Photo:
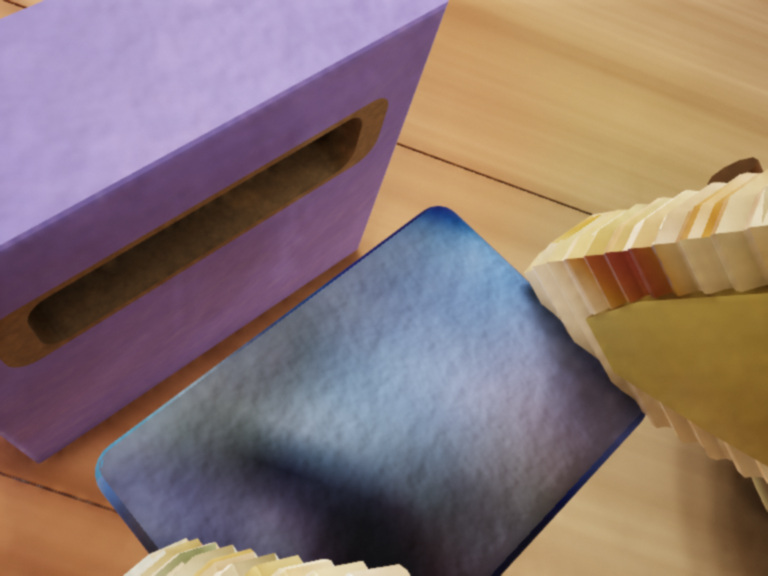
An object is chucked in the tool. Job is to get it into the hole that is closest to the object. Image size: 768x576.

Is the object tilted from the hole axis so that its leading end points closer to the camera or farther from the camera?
farther
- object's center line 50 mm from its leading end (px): (477, 540)
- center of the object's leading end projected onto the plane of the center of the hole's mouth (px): (172, 190)
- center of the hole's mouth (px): (212, 226)
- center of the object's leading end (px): (281, 327)
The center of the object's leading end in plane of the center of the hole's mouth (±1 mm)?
no
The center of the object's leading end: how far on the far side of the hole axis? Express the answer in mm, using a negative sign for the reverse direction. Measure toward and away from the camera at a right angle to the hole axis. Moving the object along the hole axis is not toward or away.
-25.6
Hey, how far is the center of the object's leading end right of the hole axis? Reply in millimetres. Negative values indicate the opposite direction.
-1.8
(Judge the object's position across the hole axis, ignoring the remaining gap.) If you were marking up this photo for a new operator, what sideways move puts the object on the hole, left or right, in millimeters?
Right, 1.8 mm
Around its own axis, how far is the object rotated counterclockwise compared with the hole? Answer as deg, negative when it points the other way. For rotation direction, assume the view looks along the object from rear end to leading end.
-1
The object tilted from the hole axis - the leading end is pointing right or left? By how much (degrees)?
left, 4 deg
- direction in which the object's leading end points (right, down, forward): [-0.68, -0.69, 0.25]
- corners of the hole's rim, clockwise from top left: (20, 313), (366, 110), (351, 163), (47, 351)
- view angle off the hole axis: 68 deg
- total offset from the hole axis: 25.7 mm
